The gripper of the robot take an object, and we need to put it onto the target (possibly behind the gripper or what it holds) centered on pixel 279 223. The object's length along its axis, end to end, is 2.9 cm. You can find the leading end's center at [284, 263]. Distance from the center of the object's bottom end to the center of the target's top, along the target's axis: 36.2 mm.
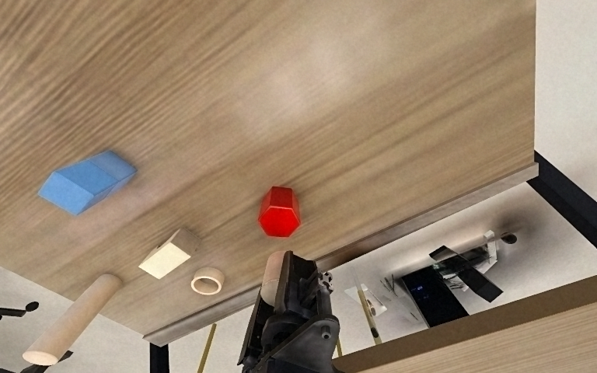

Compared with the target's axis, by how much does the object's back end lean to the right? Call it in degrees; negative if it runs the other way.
-4
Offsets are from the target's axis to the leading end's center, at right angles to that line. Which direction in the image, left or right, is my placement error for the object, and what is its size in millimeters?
Right, 6 mm
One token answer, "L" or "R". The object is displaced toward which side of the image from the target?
R
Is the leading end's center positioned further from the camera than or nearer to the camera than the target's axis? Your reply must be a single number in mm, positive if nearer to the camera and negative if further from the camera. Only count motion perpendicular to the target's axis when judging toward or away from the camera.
-14
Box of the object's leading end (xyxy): [267, 250, 301, 275]
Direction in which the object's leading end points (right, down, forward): [0.03, -0.40, 0.92]
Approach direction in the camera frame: [-0.04, -0.47, 0.88]
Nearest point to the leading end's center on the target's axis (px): [277, 251]
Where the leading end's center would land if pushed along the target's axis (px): [285, 234]
